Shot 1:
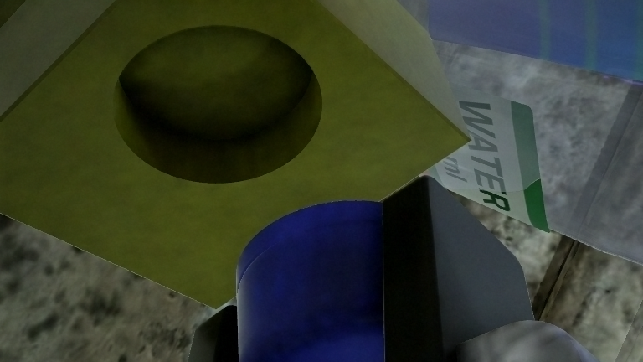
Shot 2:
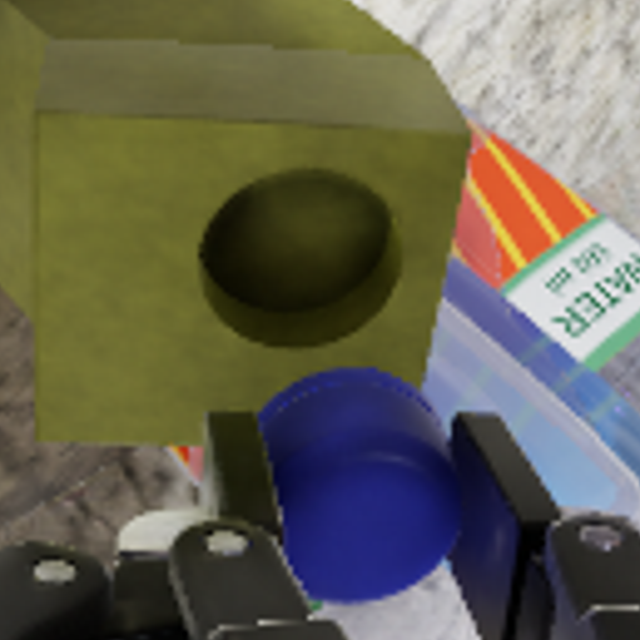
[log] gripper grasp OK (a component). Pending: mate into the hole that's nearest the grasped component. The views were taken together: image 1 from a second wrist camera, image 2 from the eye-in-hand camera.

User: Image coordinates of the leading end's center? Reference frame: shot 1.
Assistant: [342, 271]
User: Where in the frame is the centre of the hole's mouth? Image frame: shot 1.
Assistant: [220, 112]
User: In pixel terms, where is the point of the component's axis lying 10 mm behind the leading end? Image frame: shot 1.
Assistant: [351, 329]
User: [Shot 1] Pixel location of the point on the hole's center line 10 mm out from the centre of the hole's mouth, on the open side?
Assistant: [223, 157]
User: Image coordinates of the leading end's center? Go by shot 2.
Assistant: [343, 455]
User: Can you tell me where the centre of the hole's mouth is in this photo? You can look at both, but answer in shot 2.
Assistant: [301, 262]
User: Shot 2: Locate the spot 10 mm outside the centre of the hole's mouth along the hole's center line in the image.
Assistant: [309, 296]
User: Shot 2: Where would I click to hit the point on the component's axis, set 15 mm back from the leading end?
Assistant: [358, 518]
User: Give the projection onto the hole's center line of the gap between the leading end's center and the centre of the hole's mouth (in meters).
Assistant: 0.026 m
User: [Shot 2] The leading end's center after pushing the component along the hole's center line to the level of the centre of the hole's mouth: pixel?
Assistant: [321, 355]
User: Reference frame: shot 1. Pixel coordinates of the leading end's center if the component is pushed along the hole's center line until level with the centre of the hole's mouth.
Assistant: [318, 146]
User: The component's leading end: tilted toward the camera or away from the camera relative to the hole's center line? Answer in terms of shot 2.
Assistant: Away
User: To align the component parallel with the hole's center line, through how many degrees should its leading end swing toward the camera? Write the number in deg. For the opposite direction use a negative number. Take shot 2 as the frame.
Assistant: +4
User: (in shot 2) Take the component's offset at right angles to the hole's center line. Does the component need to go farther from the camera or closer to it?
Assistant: Closer to the camera, by 18 mm.
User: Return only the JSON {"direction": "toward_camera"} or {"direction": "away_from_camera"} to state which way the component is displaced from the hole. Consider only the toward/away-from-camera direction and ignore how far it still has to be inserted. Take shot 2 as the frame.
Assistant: {"direction": "away_from_camera"}
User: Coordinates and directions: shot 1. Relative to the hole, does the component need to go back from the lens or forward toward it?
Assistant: Forward toward the lens, 10 mm.
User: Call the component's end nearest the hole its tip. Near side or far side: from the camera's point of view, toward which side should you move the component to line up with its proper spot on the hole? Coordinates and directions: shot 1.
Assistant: Near side
